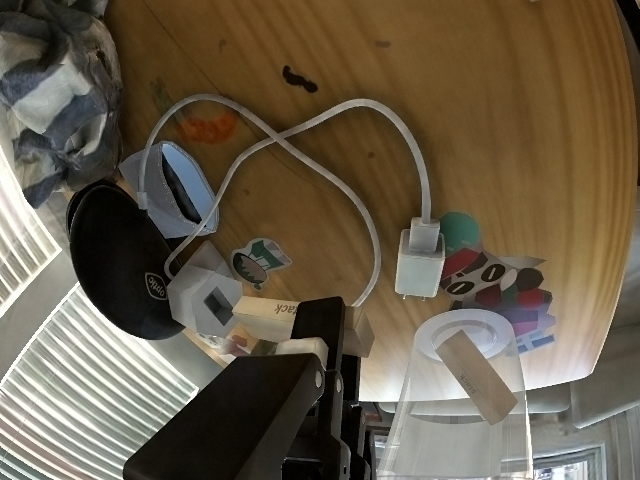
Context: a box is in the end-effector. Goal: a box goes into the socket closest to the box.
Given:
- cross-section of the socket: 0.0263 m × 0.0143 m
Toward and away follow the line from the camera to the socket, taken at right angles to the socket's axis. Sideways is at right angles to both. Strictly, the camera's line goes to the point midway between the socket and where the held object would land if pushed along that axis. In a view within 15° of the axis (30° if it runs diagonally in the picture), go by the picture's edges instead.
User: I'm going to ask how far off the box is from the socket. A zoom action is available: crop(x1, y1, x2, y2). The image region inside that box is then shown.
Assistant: crop(110, 130, 380, 400)
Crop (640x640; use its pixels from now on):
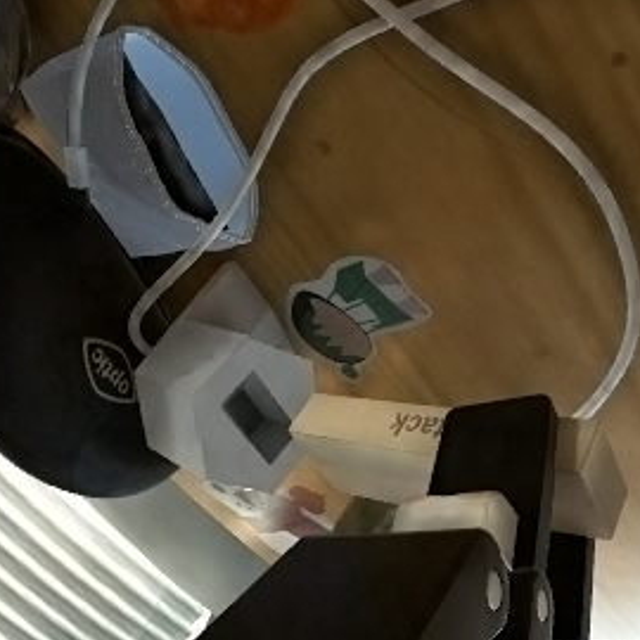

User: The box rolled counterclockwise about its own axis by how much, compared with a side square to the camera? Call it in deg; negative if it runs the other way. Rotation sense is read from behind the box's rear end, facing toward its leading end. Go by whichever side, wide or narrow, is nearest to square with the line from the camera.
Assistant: -33

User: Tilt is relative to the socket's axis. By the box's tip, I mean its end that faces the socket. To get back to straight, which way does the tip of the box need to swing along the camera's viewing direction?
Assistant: Away from the camera

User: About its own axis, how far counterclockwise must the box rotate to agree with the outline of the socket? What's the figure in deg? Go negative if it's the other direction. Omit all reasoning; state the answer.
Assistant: 0

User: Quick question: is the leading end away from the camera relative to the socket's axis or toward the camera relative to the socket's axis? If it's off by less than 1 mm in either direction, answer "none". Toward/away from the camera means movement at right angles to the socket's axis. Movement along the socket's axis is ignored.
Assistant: Toward

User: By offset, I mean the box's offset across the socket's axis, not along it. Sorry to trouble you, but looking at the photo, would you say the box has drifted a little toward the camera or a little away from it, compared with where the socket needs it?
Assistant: toward
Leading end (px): (324,443)
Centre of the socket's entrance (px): (261,418)
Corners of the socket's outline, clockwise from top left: (253,369), (299,430), (270,465), (220,405)
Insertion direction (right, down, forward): [-0.80, -0.06, 0.59]
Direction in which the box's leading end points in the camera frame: [-0.86, 0.04, 0.52]
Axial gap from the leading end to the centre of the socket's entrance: 30.8 mm
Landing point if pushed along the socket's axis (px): (256,416)
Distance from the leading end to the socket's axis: 2.0 mm
